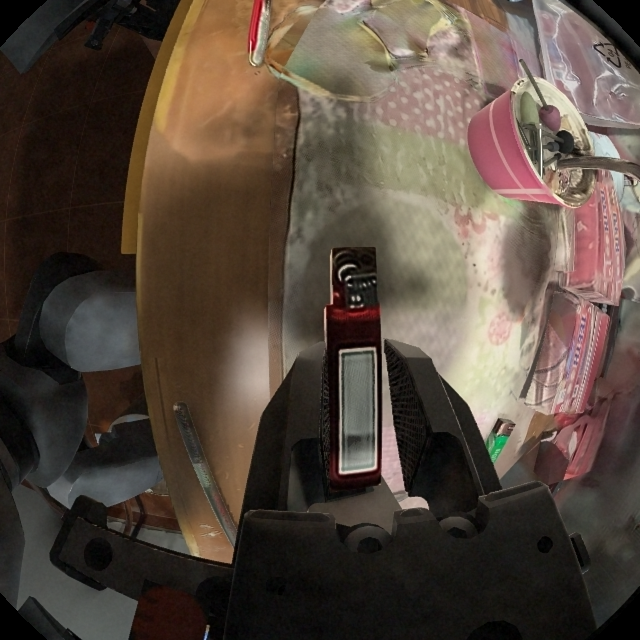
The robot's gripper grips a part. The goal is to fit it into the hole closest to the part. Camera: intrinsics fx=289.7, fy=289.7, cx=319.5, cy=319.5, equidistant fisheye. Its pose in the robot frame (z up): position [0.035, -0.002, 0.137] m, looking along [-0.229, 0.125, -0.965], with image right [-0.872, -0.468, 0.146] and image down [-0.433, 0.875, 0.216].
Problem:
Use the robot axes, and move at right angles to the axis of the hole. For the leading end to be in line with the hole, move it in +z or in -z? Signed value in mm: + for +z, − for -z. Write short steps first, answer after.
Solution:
Move right ≈ -2.8 mm, along [-0.82, -0.53, 0.20]
Move away from the camera ≈ 0.4 mm, along [-0.17, -0.11, -0.98]
z: -2.8 × 0.2 + 0.4 × -0.98 = -1.0 mm
Answer: -1.0
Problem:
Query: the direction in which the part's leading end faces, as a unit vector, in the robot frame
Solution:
[-0.43, 0.84, 0.34]
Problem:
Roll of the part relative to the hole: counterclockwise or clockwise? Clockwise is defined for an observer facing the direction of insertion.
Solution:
Clockwise
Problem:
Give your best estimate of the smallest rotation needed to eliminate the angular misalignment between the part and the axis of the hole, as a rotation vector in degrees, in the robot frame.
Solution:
[-16, -11, 6]
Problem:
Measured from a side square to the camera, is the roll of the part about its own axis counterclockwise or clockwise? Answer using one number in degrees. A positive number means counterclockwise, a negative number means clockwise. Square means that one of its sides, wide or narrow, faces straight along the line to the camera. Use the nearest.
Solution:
10
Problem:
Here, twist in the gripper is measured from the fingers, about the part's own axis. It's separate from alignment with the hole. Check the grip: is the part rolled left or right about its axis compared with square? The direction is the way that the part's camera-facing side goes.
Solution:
Right
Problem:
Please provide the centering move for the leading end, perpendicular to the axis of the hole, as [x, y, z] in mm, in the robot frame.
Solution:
[2.3, 1.5, -1.0]
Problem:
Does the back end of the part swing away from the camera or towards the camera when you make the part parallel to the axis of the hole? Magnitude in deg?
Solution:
Towards, 20°
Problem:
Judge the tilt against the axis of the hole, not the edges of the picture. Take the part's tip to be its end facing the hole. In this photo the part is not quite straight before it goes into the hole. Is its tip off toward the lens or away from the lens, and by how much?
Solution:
Toward the lens, 20°
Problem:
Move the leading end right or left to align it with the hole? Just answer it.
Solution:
Left
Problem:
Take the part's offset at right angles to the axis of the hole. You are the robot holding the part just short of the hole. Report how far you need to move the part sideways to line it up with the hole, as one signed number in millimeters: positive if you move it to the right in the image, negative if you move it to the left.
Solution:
-2.8 mm
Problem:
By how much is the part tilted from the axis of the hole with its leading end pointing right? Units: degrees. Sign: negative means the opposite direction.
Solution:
-1
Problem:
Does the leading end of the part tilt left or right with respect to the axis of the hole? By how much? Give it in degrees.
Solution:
Left, 1°
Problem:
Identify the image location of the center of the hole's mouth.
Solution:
x=345, y=488
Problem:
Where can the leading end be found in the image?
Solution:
x=353, y=486
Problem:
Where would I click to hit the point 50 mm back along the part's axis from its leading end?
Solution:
x=351, y=352
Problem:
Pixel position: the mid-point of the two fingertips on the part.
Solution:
x=351, y=345
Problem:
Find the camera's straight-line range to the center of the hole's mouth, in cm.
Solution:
11.4 cm
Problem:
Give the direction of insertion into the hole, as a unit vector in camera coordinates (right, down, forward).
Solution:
[0.08, 0.97, 0.23]
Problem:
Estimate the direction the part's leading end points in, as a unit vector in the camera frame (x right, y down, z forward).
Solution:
[0.03, 0.99, -0.12]
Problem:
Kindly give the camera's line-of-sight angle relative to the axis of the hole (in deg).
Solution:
43°
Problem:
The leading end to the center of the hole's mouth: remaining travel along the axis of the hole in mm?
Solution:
1.4 mm
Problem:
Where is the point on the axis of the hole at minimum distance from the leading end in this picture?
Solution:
x=345, y=485
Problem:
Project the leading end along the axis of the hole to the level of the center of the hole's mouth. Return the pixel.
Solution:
x=353, y=488
